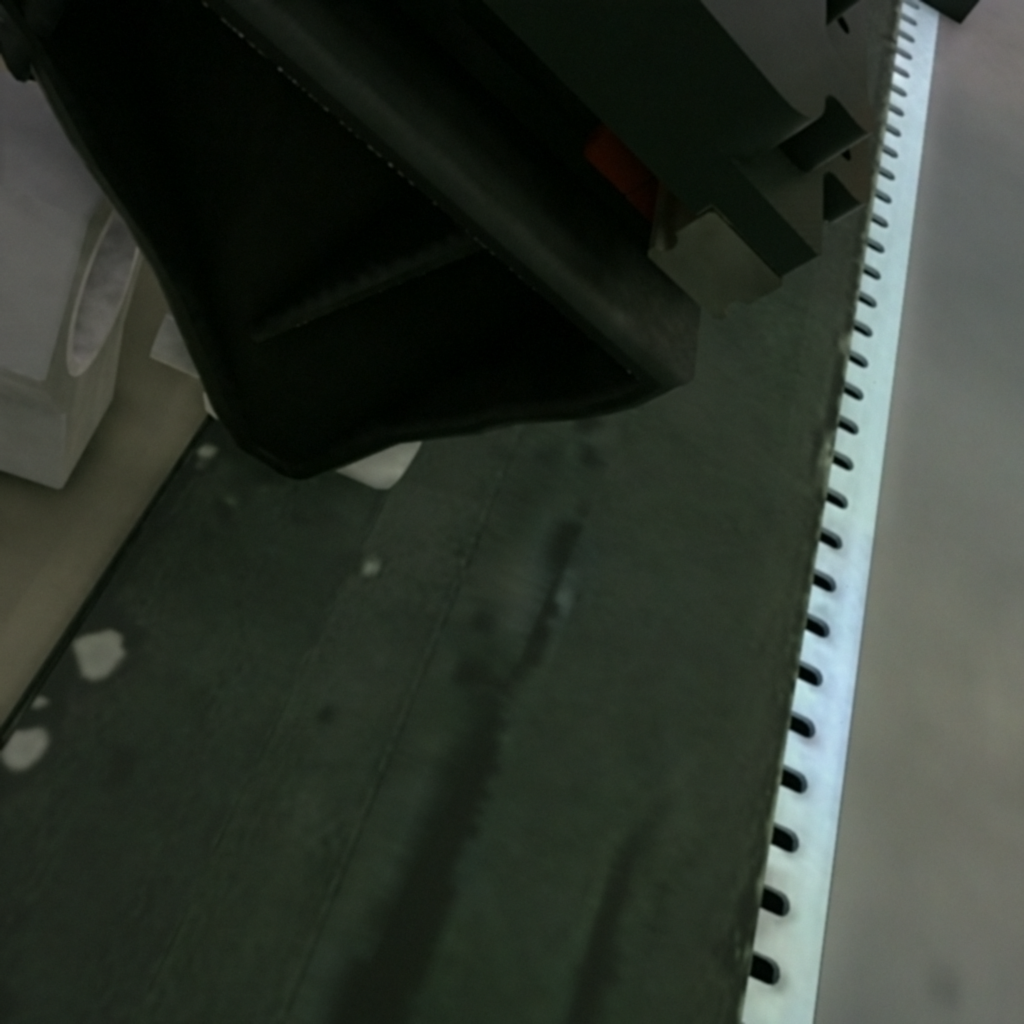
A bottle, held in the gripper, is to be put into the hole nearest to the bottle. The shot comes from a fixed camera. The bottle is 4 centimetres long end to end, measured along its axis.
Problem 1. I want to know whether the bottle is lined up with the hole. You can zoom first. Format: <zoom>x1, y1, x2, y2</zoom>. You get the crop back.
<zoom>0, 30, 380, 410</zoom>
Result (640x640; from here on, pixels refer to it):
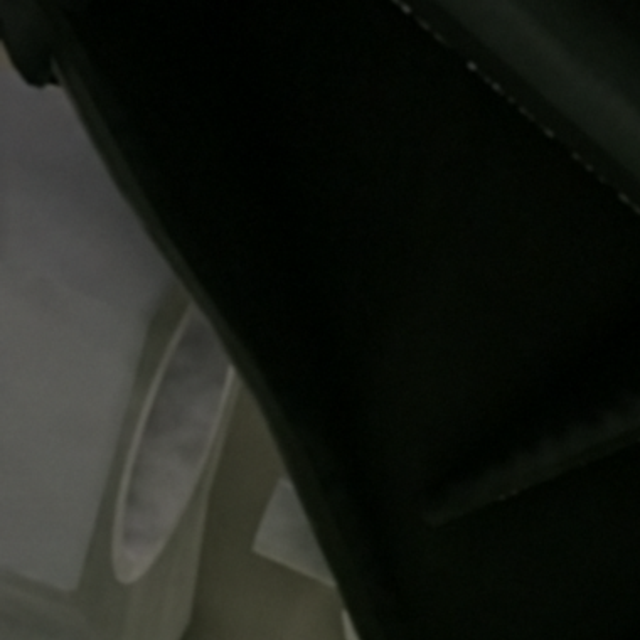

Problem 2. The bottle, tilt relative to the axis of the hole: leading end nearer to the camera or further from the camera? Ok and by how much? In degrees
5° nearer

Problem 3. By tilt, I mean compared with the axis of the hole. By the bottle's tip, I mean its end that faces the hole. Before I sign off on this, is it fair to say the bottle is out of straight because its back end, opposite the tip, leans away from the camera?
Yes

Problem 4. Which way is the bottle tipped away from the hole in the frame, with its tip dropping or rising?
rising

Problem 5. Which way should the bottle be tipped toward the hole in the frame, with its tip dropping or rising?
dropping

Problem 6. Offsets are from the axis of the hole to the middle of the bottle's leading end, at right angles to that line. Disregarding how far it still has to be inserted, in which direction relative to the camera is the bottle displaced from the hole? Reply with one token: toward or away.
away

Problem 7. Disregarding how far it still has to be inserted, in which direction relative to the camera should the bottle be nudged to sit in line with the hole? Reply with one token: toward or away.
toward

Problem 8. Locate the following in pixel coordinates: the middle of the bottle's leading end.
[281, 487]

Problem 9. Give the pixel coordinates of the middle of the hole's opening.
[181, 424]

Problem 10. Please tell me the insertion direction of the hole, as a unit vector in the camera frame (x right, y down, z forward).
[-0.92, -0.33, -0.20]

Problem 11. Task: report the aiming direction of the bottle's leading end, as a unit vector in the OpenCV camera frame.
[-0.88, -0.39, -0.28]

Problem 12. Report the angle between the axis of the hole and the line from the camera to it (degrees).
78

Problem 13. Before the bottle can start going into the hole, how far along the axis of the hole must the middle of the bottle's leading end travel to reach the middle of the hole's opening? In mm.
8.3 mm

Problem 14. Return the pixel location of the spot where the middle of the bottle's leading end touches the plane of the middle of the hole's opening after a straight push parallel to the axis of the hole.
[185, 452]
